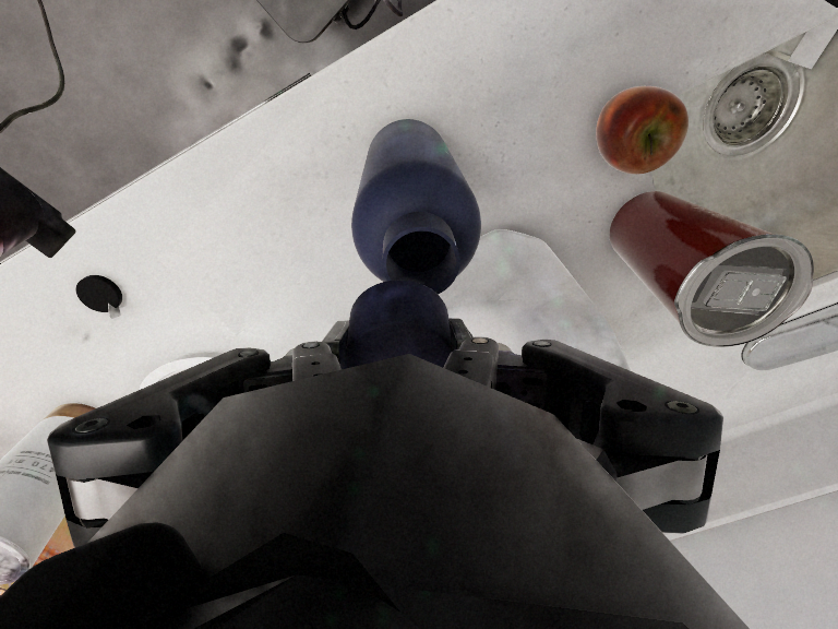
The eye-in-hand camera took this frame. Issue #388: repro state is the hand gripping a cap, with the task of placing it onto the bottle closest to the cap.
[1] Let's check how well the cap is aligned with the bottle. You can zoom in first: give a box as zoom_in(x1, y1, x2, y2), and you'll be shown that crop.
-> zoom_in(310, 200, 530, 420)
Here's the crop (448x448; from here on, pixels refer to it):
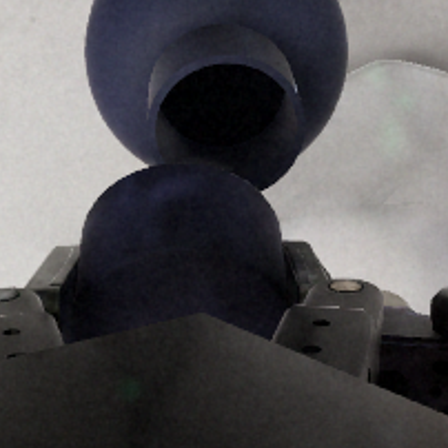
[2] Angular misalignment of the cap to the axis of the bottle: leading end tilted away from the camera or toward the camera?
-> Toward
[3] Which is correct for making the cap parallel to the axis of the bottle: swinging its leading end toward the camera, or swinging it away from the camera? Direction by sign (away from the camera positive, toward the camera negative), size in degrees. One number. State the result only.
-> 8
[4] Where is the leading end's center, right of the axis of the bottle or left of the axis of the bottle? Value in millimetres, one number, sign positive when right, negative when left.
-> -12
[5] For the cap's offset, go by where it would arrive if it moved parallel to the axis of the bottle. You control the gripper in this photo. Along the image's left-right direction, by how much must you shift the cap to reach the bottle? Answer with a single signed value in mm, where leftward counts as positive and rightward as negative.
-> -12 mm
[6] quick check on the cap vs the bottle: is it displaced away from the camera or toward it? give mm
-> away from the camera, 14 mm
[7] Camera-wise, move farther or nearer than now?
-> Nearer
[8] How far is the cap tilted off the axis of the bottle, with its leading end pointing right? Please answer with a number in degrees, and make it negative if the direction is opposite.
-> 1
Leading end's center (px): (182, 242)
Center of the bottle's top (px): (226, 130)
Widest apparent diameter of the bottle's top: 159 px
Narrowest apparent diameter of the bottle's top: 145 px
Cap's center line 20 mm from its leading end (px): (181, 307)
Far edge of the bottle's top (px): (230, 200)
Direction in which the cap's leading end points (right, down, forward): [-0.03, -0.64, 0.77]
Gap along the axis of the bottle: 25 mm
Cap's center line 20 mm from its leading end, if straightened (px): (183, 296)
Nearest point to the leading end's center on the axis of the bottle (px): (233, 181)
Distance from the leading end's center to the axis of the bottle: 18 mm
